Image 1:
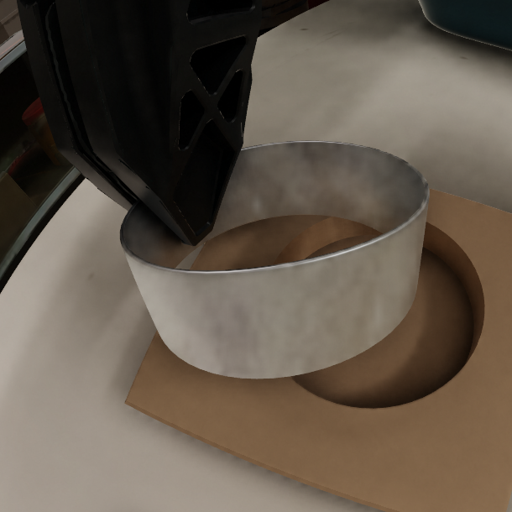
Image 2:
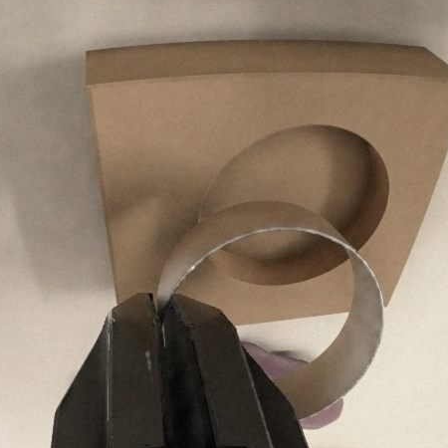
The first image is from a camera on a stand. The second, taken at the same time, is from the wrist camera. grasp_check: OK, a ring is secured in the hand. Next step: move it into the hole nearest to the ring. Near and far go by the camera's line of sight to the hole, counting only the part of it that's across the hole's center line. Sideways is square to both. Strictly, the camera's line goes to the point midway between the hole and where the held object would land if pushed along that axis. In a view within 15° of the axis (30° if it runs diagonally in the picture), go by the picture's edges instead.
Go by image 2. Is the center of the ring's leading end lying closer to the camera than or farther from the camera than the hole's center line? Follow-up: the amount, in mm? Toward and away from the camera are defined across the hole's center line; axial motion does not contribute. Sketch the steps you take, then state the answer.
Image 2: leading end at x=260, y=300, hole at x=298, y=214
Image 1: leading end at x=282, y=274, hole at x=372, y=295
Let g be the gap along the axis, d the offset away from image 2's camera, and s the offset to the right in image 2
s ≈ -16.1 mm
In image 2 it looks 13.6 mm out along the axis: 0.7 g + 0.71 d + 0.07 s = 13.6
In image 1 it looks 4.3 mm out along the axis: 0.49 g - 0.87 d + 0.06 s = 4.3
Solving: g = 17.3 mm, d = 3.7 mm
Answer: farther, 3.7 mm
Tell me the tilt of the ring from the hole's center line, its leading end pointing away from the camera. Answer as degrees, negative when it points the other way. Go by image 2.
22
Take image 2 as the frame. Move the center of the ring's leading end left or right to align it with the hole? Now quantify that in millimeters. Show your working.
Leading end at x=260, y=300, hole at x=298, y=214
Gap along the axis ≈ 17.3 mm
Pushed straight in, it lands at x=243, y=248
Its miss has a component of 63.8 px left
Scale that way ≈ 3.97 px/mm
Offset = 63.8 / 3.97 = 16.1 mm
Answer: right, 16.1 mm
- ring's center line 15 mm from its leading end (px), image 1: x=272, y=196
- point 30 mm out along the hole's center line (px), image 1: x=371, y=201
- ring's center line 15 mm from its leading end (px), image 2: x=273, y=334
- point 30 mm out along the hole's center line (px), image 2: x=341, y=308
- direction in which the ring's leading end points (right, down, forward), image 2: [0.06, -0.44, 0.89]
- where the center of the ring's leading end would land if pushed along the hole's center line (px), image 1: x=299, y=316
